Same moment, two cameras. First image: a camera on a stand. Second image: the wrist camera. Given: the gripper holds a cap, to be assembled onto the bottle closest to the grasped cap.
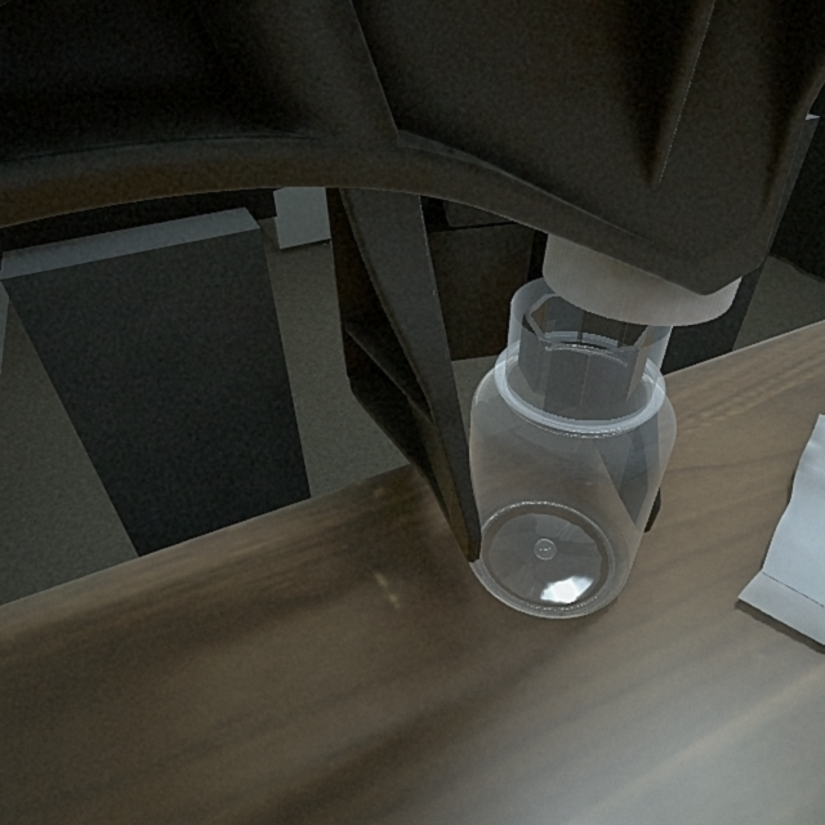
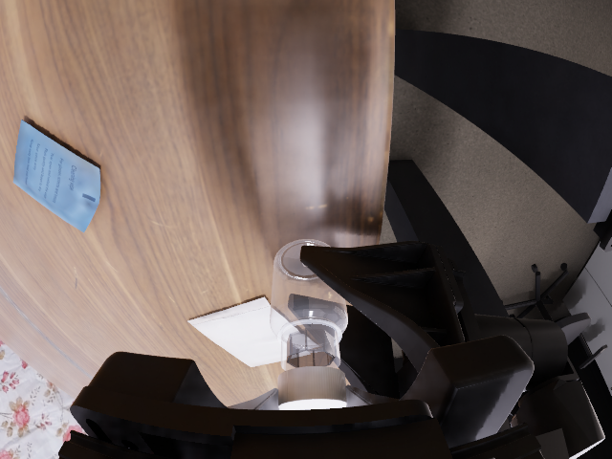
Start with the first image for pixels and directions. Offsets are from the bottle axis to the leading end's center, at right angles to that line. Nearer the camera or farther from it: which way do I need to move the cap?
Nearer the camera.
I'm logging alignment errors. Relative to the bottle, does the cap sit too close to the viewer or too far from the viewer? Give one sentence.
It sits too far from the viewer.
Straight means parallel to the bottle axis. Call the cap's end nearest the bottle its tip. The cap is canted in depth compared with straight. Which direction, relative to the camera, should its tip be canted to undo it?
Away from the camera
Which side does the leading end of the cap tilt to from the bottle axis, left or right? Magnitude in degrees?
Left, 2°
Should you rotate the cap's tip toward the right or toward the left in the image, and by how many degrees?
Toward the right, 2°
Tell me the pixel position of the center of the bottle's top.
(588, 320)
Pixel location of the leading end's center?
(634, 281)
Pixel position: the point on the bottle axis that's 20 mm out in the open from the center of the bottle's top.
(606, 225)
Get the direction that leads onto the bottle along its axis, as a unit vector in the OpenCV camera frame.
[0.02, 0.77, 0.64]
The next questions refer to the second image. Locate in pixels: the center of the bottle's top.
(310, 360)
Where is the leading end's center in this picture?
(311, 378)
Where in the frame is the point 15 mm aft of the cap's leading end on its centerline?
(312, 403)
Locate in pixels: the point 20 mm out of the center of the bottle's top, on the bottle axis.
(311, 394)
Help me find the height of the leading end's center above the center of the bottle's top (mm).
6.4 mm
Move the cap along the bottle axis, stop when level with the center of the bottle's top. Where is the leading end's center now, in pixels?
(311, 367)
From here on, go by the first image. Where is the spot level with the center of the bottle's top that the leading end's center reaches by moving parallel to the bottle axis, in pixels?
(627, 308)
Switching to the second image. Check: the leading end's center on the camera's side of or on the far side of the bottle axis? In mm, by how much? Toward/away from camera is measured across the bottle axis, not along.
Far side, 10.1 mm
